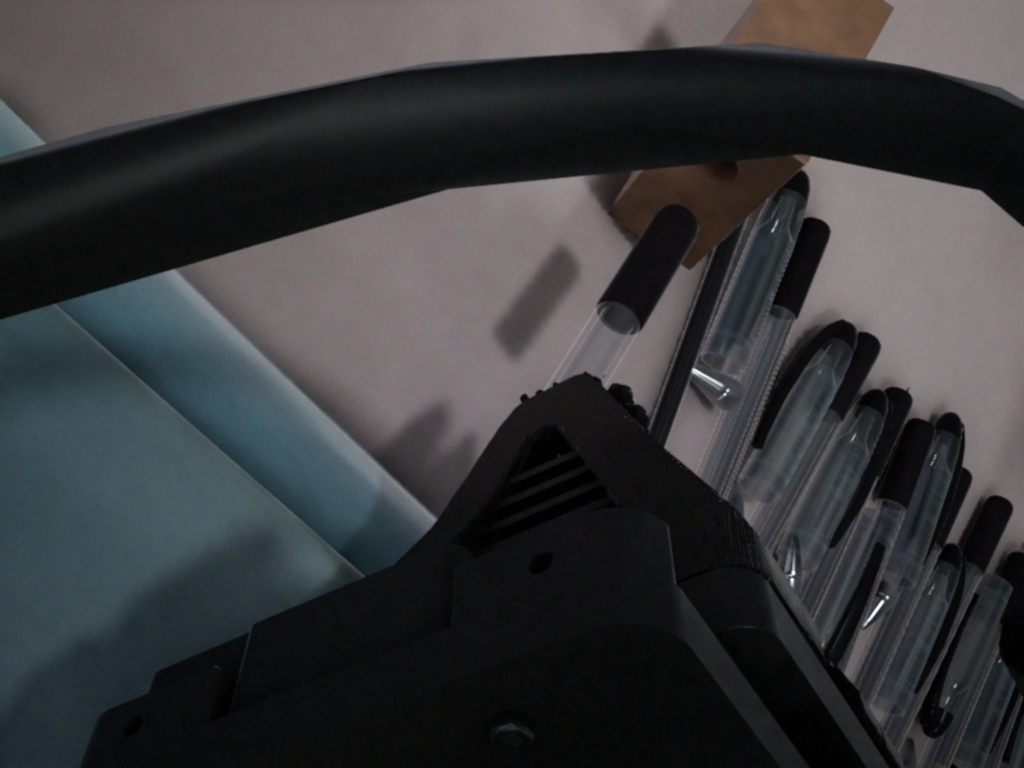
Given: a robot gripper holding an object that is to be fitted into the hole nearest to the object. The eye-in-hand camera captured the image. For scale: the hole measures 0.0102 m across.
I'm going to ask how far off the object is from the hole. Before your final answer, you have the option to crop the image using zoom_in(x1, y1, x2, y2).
zoom_in(530, 90, 790, 350)
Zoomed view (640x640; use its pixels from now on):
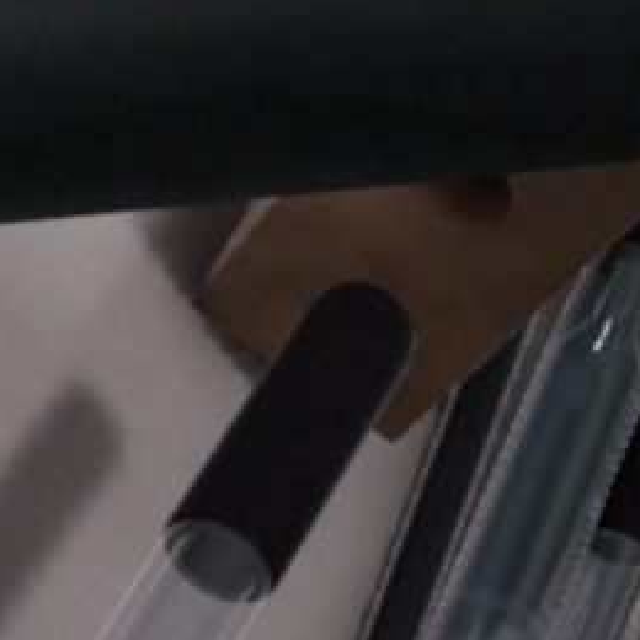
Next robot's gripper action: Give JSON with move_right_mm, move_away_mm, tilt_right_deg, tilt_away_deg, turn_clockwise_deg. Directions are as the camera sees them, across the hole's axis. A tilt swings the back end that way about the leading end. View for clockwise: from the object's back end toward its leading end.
{"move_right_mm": 0.3, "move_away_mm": 0.5, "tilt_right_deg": 1, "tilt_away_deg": 9, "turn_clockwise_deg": 0}
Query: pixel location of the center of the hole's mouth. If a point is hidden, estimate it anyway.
(454, 181)
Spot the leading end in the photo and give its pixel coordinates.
(368, 317)
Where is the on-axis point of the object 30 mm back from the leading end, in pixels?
(209, 574)
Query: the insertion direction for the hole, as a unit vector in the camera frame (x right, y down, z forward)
[0.49, -0.79, 0.37]
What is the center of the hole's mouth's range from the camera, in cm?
24.5 cm
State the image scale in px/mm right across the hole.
12.0
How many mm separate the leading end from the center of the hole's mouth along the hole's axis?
15.9 mm
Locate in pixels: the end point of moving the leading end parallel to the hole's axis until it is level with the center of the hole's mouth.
(453, 177)
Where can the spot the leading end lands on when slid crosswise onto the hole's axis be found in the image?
(370, 322)
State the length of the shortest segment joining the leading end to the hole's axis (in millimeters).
0.6 mm
